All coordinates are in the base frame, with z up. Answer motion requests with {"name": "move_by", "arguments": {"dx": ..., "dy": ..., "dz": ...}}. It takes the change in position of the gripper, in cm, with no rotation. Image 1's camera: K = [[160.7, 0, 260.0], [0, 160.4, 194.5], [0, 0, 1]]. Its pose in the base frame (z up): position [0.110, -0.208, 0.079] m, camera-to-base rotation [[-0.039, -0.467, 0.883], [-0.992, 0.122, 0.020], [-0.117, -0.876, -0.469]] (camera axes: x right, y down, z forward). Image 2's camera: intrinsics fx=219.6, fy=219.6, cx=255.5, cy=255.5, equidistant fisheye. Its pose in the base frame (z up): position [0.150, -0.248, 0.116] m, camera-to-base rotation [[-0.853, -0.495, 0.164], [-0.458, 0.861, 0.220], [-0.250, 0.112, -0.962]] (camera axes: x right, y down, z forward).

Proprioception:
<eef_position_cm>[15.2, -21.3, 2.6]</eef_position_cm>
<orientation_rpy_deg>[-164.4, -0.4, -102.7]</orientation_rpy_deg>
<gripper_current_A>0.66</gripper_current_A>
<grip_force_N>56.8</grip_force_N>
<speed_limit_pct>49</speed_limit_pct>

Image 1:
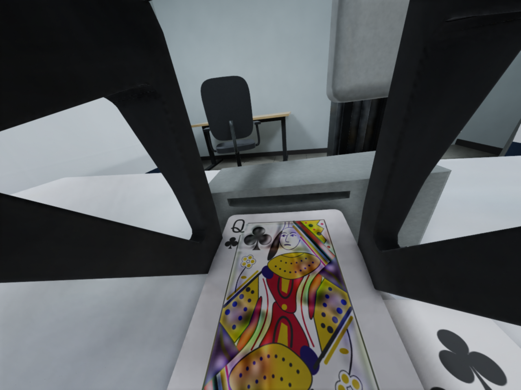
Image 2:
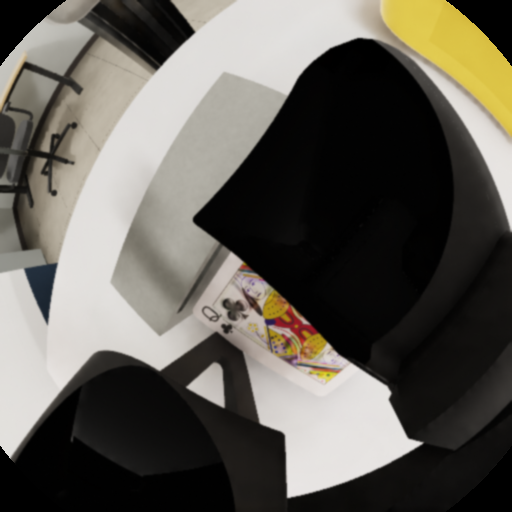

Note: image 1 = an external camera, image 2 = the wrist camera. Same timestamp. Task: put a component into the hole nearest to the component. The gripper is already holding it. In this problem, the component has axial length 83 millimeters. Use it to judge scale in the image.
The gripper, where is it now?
[15.2, -21.3, 2.6]
